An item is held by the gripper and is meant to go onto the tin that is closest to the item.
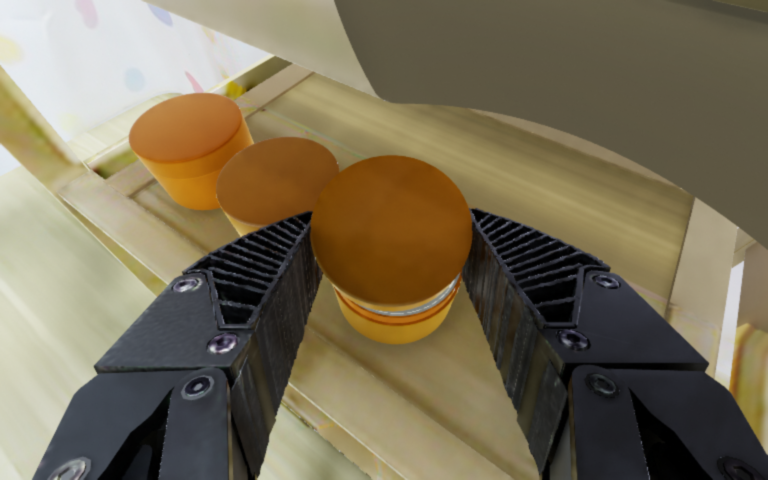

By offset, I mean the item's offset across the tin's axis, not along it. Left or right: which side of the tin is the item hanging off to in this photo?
left
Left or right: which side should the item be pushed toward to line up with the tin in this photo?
right
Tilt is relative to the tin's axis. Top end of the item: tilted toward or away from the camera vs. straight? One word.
toward
